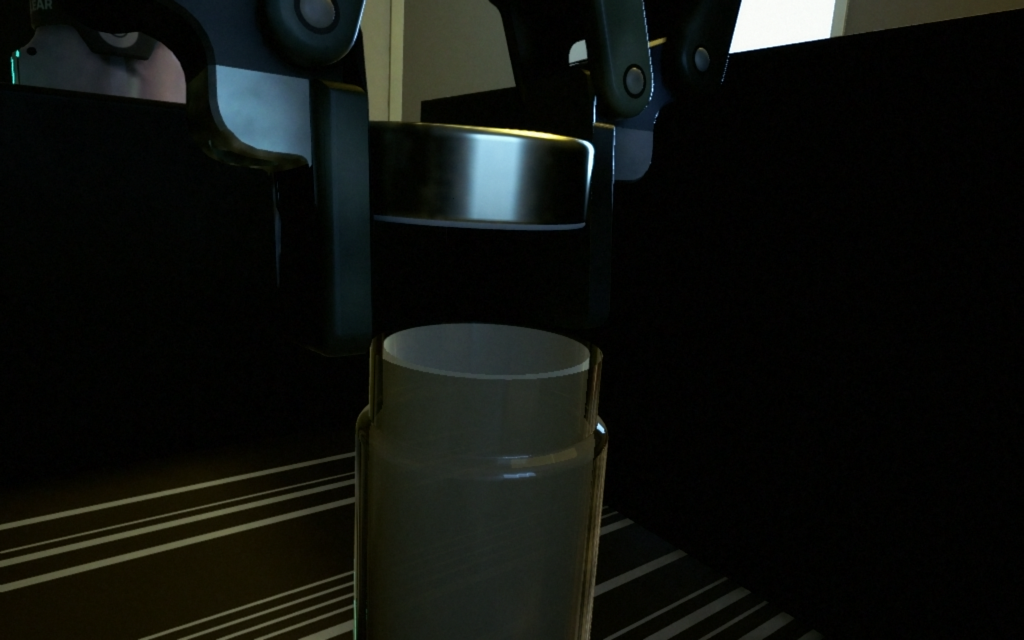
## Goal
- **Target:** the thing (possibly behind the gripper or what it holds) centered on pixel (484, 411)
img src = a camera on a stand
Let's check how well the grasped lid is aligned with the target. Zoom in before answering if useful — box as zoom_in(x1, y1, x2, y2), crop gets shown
zoom_in(220, 30, 830, 640)
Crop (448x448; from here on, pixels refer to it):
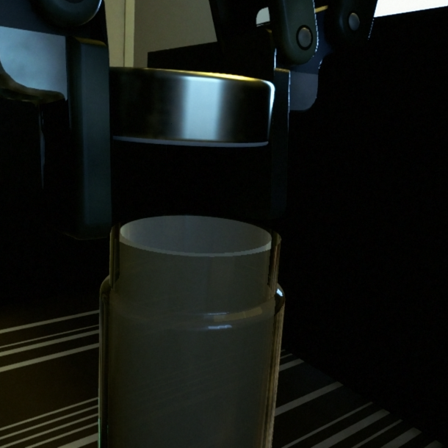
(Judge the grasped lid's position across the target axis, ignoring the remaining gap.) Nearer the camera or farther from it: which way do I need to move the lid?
Nearer the camera.
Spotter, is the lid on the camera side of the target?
No
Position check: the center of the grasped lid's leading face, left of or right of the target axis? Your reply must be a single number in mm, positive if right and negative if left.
-6
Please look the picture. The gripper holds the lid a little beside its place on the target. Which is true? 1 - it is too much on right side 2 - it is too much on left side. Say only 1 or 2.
2
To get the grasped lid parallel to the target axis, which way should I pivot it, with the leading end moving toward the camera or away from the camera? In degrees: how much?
1 degree toward
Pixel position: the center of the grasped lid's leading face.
[174, 137]
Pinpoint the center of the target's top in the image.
[193, 280]
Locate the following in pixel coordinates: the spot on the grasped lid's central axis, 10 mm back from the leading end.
[176, 93]
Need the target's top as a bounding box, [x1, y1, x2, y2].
[102, 254, 283, 317]
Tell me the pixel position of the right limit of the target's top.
[282, 283]
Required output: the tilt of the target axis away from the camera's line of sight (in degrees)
70
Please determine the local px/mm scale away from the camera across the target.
1.4
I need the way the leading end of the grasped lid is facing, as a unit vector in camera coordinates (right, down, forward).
[-0.07, 0.97, 0.22]
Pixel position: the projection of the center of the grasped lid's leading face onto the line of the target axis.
[201, 139]
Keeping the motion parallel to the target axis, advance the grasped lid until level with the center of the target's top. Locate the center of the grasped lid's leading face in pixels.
[168, 272]
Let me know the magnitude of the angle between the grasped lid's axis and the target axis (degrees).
1
